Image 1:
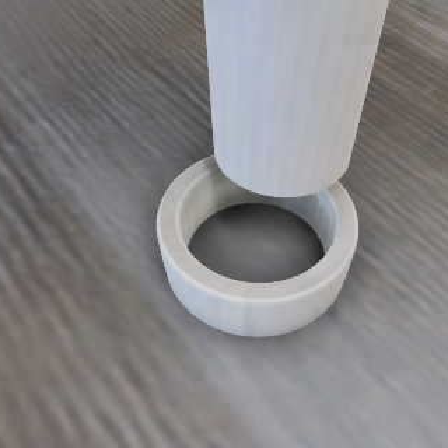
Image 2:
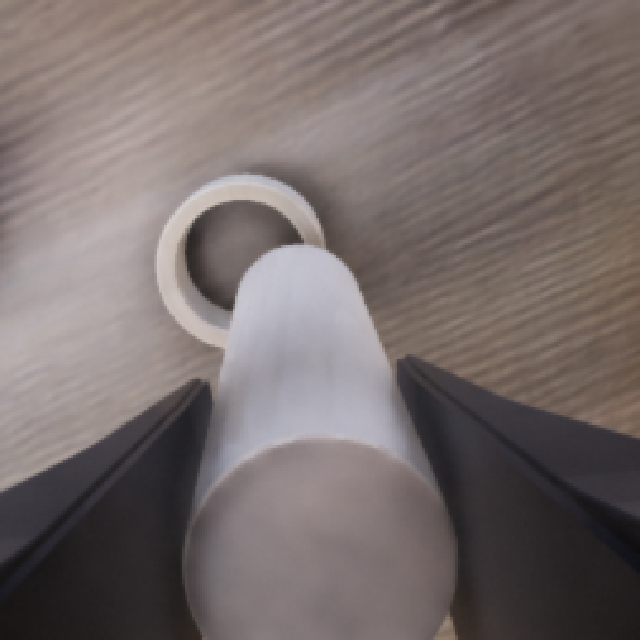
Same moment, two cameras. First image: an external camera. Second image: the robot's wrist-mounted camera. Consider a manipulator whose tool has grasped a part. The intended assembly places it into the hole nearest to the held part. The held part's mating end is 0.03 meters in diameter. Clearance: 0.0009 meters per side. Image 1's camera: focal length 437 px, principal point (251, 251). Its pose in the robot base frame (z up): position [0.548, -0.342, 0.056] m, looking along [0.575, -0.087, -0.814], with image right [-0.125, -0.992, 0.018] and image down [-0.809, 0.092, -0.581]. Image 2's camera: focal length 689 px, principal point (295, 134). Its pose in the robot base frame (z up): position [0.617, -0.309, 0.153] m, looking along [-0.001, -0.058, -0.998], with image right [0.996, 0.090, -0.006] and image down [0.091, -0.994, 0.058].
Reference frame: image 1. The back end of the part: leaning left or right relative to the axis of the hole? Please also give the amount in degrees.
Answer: Left, 0.2°

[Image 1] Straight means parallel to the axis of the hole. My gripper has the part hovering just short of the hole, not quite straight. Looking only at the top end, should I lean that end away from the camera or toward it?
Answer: Toward the camera.

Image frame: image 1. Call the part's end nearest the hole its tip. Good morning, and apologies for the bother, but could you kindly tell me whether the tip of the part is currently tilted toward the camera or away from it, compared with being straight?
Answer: Toward

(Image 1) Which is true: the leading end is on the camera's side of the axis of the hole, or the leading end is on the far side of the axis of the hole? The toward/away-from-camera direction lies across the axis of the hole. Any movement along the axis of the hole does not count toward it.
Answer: Far side

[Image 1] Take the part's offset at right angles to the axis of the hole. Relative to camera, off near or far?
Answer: Far

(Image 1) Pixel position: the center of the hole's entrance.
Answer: (257, 214)

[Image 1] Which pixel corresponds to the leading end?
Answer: (281, 148)

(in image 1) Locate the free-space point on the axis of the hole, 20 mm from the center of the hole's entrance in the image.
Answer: (260, 138)

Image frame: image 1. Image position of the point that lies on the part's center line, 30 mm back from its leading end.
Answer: (294, 7)

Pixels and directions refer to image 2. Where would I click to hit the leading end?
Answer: (298, 306)

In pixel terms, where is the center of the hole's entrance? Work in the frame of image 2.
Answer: (241, 266)

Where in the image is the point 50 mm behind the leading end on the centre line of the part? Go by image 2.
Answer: (306, 400)

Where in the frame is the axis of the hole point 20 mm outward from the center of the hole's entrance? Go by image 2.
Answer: (233, 289)

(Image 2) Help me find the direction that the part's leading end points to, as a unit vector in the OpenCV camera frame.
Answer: [-0.02, -0.06, 1.00]

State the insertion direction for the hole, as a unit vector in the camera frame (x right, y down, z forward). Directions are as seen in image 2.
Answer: [0.01, -0.06, 1.00]

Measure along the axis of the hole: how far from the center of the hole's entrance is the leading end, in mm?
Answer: 4 mm

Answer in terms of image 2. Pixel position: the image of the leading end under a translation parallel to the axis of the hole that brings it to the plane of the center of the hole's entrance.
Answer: (298, 301)

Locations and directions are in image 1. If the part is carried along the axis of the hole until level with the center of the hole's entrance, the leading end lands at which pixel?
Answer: (280, 162)

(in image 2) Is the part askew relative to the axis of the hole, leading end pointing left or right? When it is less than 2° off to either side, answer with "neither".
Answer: neither
